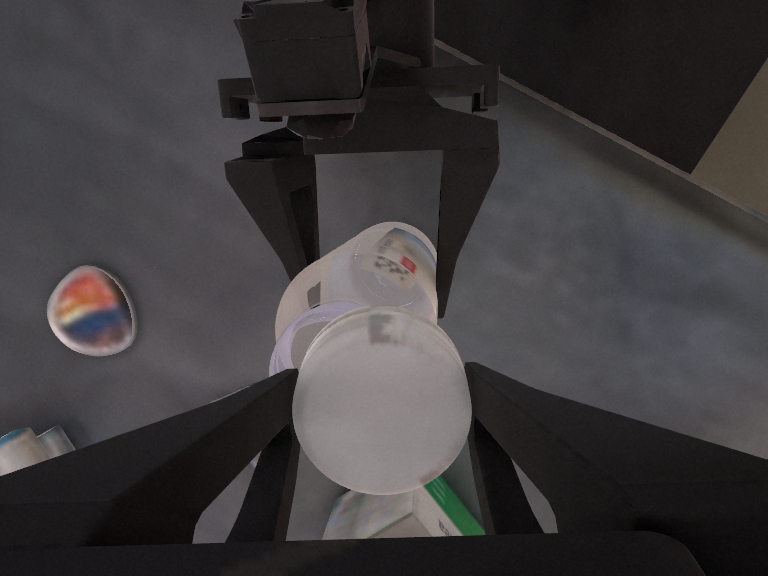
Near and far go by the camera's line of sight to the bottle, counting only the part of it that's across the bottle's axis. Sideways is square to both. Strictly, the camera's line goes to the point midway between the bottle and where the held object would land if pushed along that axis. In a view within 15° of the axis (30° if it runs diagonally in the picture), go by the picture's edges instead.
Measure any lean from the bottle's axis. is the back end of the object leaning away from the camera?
no
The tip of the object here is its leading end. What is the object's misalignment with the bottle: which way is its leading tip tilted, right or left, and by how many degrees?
Left, 5 degrees
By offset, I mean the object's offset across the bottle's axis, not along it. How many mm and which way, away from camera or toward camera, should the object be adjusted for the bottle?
7.4 mm away from the camera.
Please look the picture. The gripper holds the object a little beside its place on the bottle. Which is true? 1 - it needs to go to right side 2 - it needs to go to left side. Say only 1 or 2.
2
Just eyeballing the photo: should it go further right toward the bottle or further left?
It should go further left.
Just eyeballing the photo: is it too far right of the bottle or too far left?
It's too far right.
